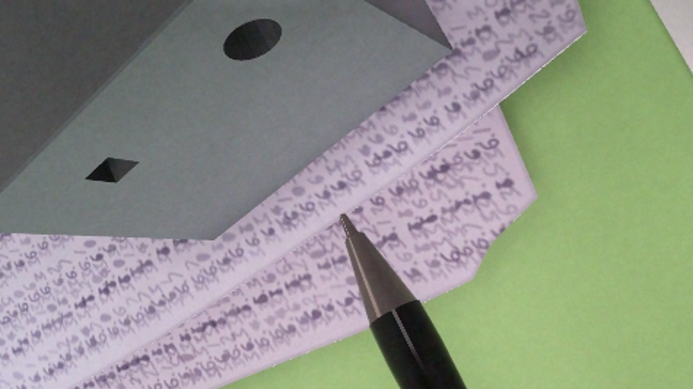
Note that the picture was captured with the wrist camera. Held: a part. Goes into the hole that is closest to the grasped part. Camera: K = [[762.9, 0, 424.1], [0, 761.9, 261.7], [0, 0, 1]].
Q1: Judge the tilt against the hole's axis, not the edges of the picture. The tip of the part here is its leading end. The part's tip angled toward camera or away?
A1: toward
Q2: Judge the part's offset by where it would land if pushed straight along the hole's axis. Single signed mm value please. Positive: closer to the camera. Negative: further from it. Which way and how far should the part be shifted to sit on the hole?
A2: -2
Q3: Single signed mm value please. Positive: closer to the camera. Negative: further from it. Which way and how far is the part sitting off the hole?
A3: 2
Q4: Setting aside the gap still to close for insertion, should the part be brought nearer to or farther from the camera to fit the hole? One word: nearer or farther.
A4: farther
